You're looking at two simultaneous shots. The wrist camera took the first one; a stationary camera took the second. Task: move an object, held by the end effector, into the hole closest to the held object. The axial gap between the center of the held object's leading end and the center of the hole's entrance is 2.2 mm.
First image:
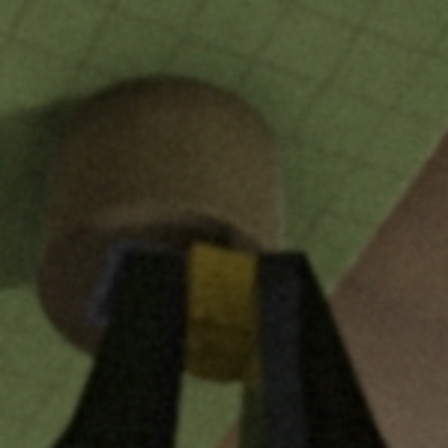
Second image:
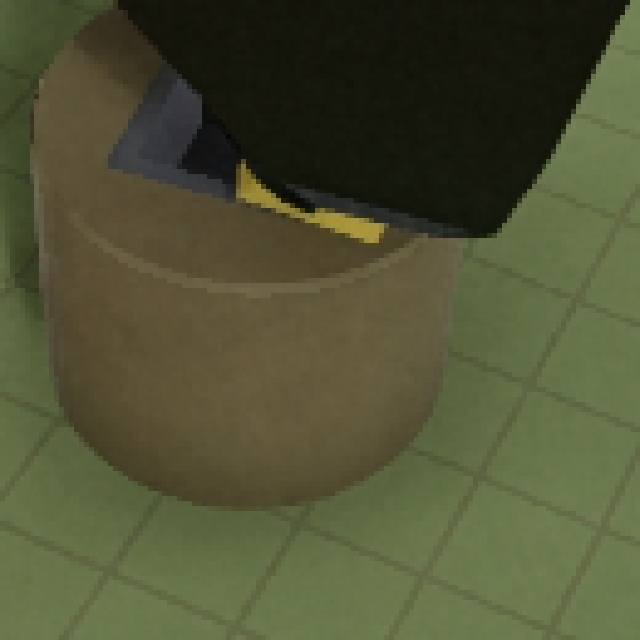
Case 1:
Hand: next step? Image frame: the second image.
Turn the object 3 degrees counterclockwise, as seen from its tail end. Shift the object 4.4 mm left and 5.9 mm farther from the camera. Then guide it straight in.
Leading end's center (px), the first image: (219, 279)
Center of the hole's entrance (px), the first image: (160, 294)
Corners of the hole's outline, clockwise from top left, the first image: (123, 248), (224, 270), (194, 337), (97, 316)
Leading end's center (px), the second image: (334, 173)
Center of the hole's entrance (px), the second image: (256, 119)
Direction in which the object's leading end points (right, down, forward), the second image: [-0.13, 0.65, 0.75]
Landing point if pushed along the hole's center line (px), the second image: (332, 200)
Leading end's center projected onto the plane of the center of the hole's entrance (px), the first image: (219, 263)
